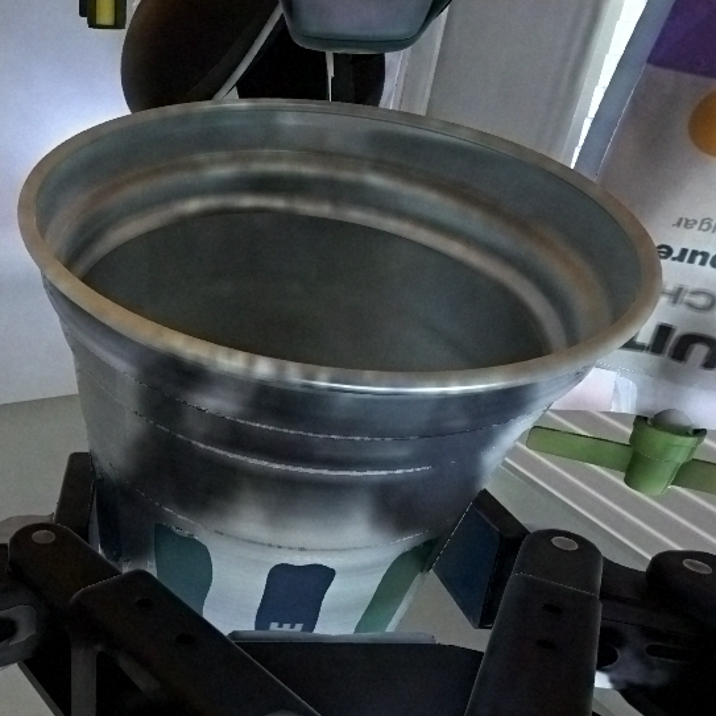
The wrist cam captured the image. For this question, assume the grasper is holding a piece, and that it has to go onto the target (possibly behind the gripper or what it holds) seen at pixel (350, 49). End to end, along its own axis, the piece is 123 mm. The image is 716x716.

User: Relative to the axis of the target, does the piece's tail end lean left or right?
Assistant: left
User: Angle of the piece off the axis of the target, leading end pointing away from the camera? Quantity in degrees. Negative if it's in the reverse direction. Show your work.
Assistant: Leading end at [324, 193]
50 mm back along its center line: [275, 428]
If it were straight, that would be at [283, 460]
The difference has a component of 25.1 px away from the camera
At about 2.5 px/mm, that's 25.1 / 2.5 = 10.0 mm
Its tail end leans asin(10.0 / 50) = 12° that way, so its leading end points towards the camera
Answer: -12
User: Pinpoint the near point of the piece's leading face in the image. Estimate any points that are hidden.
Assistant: [291, 370]
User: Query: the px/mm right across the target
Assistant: 6.9
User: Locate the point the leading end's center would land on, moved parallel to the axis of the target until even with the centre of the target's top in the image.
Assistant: [346, 50]
